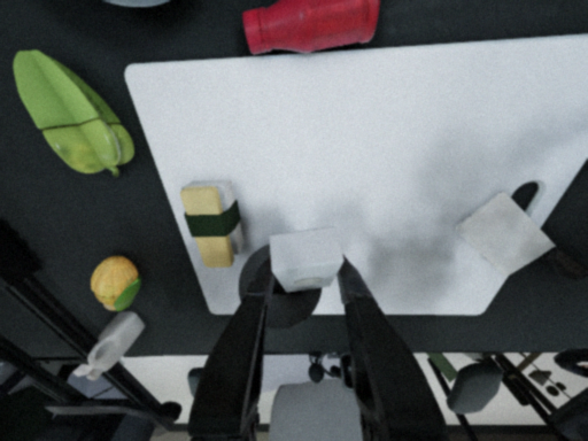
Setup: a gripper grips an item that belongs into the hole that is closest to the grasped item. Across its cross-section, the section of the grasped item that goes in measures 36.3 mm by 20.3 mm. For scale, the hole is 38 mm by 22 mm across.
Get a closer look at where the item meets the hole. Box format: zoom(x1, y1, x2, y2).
zoom(220, 190, 410, 380)
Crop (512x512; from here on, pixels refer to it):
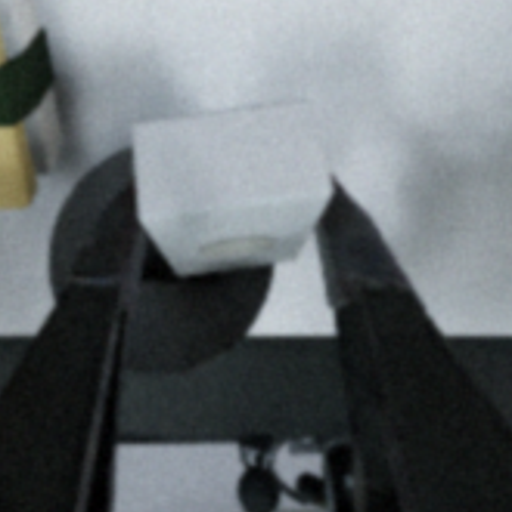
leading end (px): (232, 234)
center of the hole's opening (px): (160, 244)
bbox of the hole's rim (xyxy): [98, 210, 220, 281]
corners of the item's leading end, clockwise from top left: (170, 210), (283, 194), (297, 260), (176, 277)
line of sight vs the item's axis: 12 deg
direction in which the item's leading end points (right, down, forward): [0.07, 0.48, 0.88]
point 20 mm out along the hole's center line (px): (151, 230)
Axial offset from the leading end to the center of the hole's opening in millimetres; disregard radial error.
Hard to tell from nearly end-on: roughly 0 to 15 mm. A look from the side would help.
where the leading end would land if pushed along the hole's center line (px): (232, 239)
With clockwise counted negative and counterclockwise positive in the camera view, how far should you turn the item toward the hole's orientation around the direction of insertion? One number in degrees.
-7°
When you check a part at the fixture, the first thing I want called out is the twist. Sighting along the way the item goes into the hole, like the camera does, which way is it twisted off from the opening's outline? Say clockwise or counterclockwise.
counterclockwise
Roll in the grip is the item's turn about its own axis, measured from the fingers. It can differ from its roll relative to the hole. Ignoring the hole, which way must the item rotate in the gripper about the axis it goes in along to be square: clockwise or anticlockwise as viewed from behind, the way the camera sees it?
clockwise
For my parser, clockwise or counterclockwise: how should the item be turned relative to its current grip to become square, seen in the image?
clockwise
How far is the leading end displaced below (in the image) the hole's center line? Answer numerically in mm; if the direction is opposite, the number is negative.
-1.3
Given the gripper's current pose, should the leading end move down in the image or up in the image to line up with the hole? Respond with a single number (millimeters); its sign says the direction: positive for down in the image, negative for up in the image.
1.3
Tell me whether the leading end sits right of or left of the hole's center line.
right
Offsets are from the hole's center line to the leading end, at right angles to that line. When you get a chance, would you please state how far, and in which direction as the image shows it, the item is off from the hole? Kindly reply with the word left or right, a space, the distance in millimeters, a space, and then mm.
right 22.9 mm
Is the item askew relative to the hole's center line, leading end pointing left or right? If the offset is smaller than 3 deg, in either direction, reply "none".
none
